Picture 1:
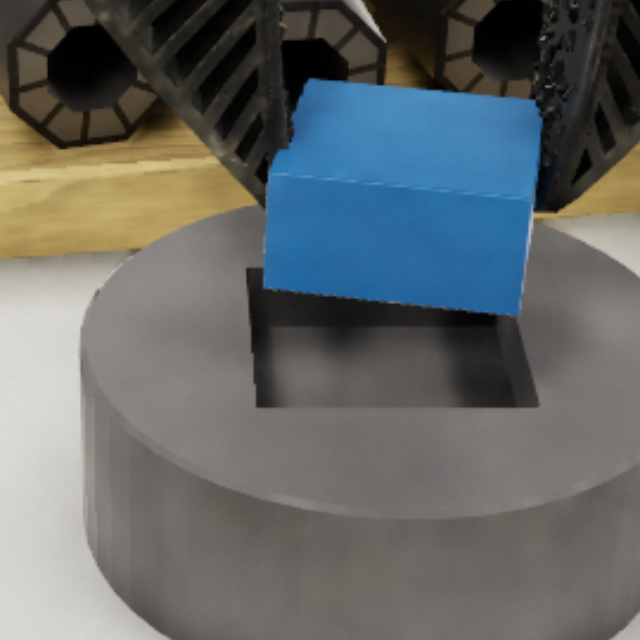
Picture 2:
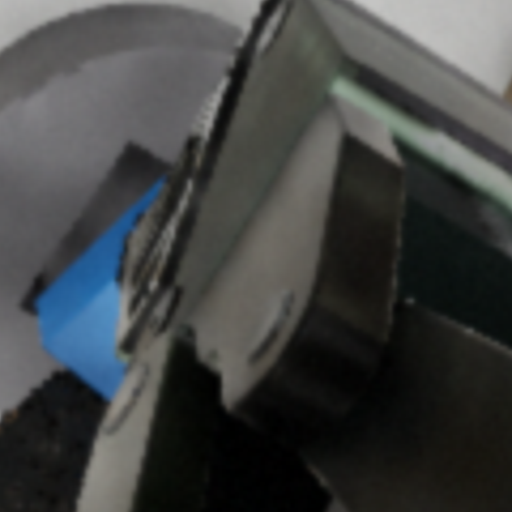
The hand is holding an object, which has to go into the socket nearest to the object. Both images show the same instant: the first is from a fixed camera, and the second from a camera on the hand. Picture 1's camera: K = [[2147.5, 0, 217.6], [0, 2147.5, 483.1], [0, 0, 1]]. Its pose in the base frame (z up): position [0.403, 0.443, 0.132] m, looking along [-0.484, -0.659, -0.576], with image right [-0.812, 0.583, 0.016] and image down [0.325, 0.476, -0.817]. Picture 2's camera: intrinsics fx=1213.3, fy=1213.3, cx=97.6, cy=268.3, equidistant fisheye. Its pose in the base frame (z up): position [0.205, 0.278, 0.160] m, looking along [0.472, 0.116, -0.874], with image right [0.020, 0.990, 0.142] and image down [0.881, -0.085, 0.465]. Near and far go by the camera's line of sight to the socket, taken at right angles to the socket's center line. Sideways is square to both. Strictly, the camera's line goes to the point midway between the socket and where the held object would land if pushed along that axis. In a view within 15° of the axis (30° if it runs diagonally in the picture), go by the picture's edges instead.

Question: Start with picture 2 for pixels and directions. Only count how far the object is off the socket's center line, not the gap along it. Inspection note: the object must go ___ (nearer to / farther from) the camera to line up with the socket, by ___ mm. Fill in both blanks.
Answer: Farther from, 2 mm

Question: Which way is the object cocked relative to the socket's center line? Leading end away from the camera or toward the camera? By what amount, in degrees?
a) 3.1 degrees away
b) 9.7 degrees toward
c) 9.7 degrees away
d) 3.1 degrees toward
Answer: a

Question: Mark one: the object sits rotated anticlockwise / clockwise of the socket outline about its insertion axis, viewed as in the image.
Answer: clockwise

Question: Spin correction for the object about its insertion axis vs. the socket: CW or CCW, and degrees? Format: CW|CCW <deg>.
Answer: CCW 12.3
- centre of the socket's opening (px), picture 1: (385, 334)
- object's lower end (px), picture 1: (403, 249)
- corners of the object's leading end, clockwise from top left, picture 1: (300, 187), (534, 211), (518, 318), (262, 289)
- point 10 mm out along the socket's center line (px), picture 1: (392, 245)
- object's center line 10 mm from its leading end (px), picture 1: (411, 153)
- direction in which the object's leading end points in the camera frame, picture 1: [-0.03, 0.85, 0.53]
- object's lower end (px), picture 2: (170, 293)
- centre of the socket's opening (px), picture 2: (157, 270)
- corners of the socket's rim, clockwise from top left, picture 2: (129, 141), (295, 234), (182, 385), (17, 307)
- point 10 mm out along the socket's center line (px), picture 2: (172, 308)
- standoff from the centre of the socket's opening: 0.009 m
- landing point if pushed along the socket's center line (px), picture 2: (157, 259)
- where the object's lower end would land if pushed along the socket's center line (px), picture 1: (397, 329)
